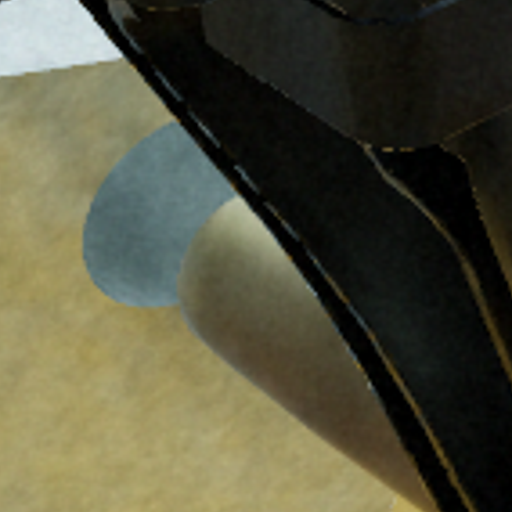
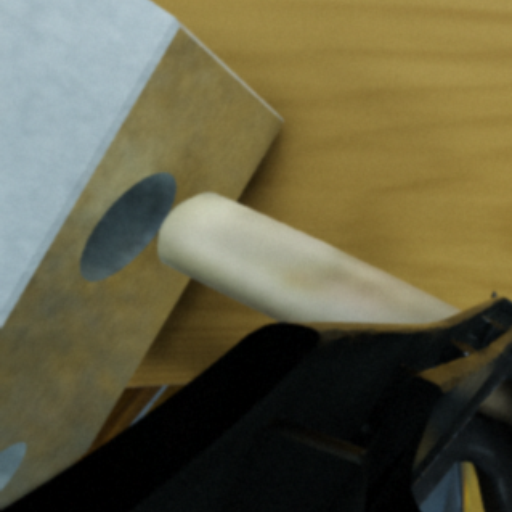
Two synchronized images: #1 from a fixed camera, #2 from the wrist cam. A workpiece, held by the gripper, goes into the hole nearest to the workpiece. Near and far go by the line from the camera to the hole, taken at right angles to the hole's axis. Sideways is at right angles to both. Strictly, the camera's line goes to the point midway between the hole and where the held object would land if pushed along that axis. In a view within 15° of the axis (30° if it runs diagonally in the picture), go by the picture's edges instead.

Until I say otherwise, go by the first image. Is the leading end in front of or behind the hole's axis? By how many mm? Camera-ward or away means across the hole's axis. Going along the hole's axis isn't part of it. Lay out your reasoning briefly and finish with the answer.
The first image: leading end at (235, 260), hole at (187, 208)
The second image: leading end at (181, 223), hole at (133, 226)
Let g be the gap along the axis, d the offset away from the first image's camera, and s the offset to the right in the first image
s ≈ 0.1 mm
In the first image it looks 5.5 mm out along the axis: 0.73 g + 0.68 d = 5.5
In the second image it looks -3.4 mm across the axis (down is positive): -0.86 d - 0.51 s = -3.4
Solving: g = 3.9 mm, d = 3.9 mm
Answer: 3.9 mm behind

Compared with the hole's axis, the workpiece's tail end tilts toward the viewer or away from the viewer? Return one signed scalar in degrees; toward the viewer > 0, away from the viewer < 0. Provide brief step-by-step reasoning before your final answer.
Leading end at (235, 260)
10 mm back along its center line: (307, 308)
If it were straight, that would be at (298, 332)
The difference has a component of 10.2 px toward the viewer
At about 8.51 px/mm, that's 10.2 / 8.51 = 1.2 mm
Its tail end leans asin(1.2 / 10) = 7° that way, so its leading end points away from the viewer
Answer: 7

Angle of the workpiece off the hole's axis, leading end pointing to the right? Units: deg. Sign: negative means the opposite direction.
-10

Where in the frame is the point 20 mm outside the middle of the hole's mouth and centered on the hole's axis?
(314, 353)

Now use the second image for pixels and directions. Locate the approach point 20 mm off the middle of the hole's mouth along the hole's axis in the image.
(273, 288)

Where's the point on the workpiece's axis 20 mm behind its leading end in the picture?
(303, 281)

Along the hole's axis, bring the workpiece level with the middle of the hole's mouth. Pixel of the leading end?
(152, 209)

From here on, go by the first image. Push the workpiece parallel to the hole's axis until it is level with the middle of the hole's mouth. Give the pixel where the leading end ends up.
(211, 233)
